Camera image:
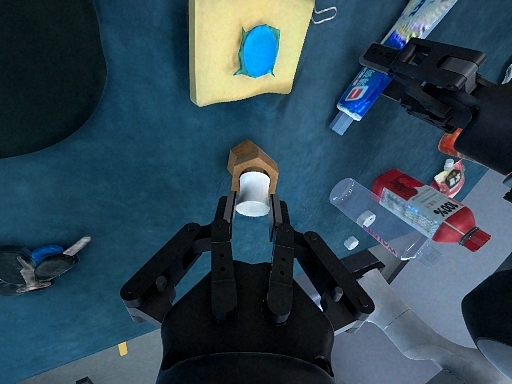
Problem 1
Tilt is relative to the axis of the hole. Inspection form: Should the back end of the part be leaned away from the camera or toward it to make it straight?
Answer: The back end should be leaned 37° toward the camera.
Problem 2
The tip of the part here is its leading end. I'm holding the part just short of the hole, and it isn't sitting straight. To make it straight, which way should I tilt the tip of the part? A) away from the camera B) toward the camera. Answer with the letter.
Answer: A
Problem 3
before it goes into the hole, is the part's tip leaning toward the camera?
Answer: yes
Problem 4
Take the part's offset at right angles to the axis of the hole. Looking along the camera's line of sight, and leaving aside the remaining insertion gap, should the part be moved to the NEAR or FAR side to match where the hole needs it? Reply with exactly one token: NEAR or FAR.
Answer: FAR
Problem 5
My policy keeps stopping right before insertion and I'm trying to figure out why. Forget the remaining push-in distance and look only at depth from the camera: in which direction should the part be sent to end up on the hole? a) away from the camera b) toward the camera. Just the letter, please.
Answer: a
